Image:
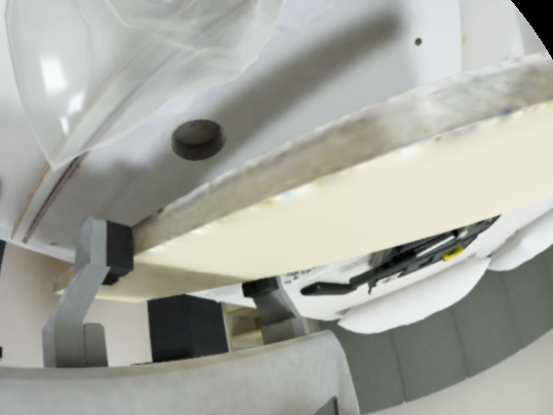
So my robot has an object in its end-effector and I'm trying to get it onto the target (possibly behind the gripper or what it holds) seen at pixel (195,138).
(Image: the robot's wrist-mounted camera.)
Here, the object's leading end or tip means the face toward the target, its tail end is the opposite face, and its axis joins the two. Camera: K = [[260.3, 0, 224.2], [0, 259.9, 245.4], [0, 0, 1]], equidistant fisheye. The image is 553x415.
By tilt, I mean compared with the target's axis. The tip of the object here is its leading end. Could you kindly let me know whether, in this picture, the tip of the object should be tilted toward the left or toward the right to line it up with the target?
The tip should be tilted toward the left.
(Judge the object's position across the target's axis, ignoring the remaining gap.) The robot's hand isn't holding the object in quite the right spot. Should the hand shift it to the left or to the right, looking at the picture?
It should shift it to the left.
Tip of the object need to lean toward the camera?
No
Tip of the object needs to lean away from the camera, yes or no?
Yes
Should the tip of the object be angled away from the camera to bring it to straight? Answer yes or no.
yes
